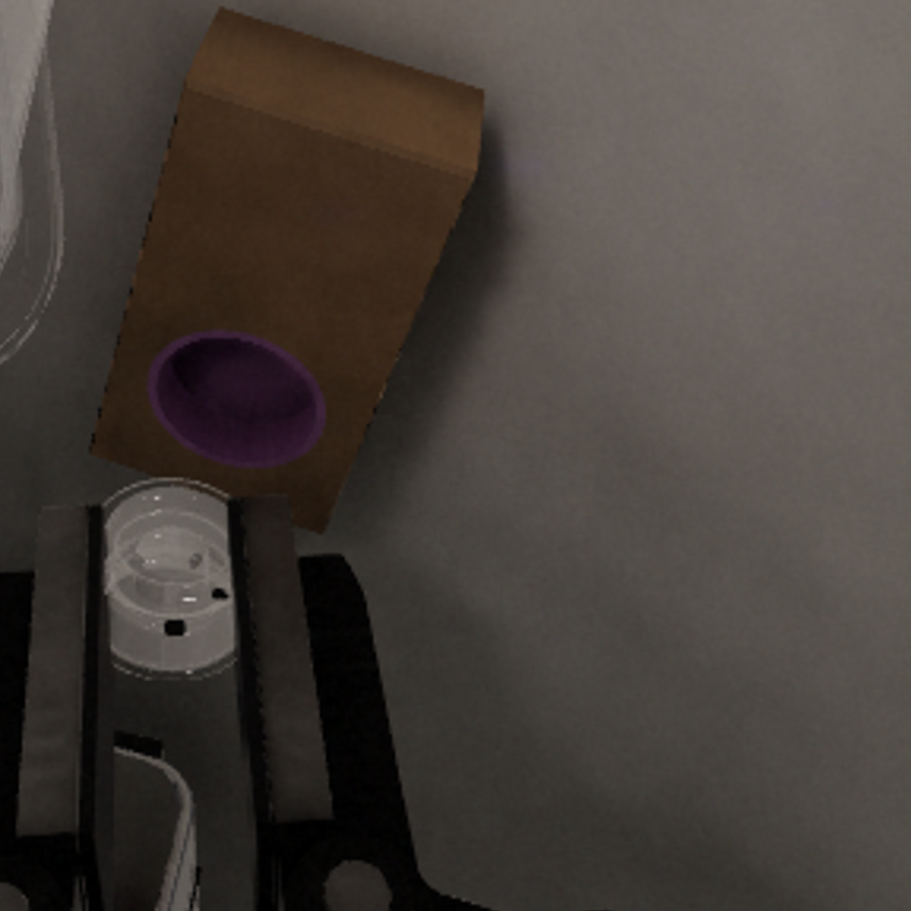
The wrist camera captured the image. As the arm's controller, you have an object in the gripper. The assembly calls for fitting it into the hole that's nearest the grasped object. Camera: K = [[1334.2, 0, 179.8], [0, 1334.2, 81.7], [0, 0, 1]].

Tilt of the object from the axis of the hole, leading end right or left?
Left
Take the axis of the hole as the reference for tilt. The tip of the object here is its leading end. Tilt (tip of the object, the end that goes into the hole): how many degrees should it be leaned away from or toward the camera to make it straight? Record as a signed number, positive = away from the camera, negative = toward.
-6°
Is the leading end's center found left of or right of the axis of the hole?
Left
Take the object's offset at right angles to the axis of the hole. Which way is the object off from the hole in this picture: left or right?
left
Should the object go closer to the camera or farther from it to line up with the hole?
Farther
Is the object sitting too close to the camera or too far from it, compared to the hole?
Too close
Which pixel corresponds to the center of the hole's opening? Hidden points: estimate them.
(235, 401)
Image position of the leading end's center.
(174, 537)
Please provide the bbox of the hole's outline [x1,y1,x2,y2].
[156, 338, 316, 461]
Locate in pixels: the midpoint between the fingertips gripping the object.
(170, 561)
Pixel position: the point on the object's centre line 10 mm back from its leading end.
(168, 608)
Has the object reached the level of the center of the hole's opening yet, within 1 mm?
No
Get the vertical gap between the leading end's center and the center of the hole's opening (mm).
25.9 mm
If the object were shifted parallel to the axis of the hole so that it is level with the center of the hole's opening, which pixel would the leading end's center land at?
(223, 380)
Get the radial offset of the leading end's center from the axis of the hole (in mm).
3.8 mm
